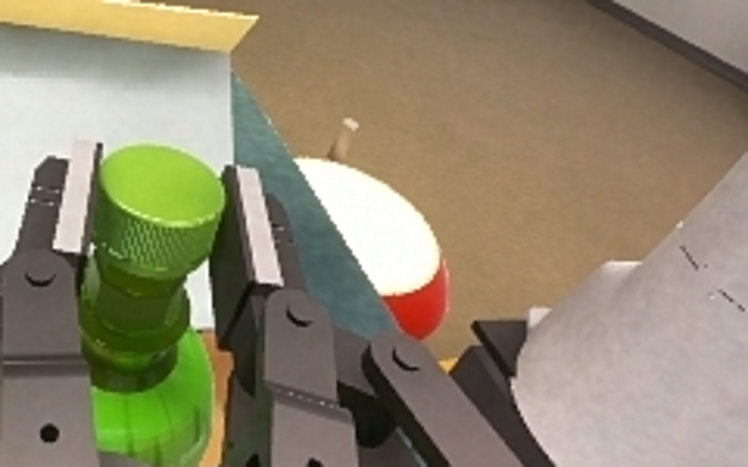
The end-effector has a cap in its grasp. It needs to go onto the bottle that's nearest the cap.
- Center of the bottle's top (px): (140, 263)
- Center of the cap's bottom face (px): (149, 231)
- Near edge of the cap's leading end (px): (135, 275)
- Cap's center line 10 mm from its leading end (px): (157, 199)
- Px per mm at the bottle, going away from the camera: 2.9
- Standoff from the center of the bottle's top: 13 mm
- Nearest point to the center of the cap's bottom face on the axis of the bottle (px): (151, 227)
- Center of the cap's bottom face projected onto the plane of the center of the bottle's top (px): (138, 267)
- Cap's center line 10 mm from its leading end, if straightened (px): (158, 200)

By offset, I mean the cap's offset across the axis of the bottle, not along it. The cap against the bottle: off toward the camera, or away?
toward the camera

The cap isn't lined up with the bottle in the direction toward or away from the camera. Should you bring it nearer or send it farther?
Farther

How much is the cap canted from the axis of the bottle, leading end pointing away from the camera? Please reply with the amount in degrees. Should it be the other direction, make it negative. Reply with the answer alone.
-1
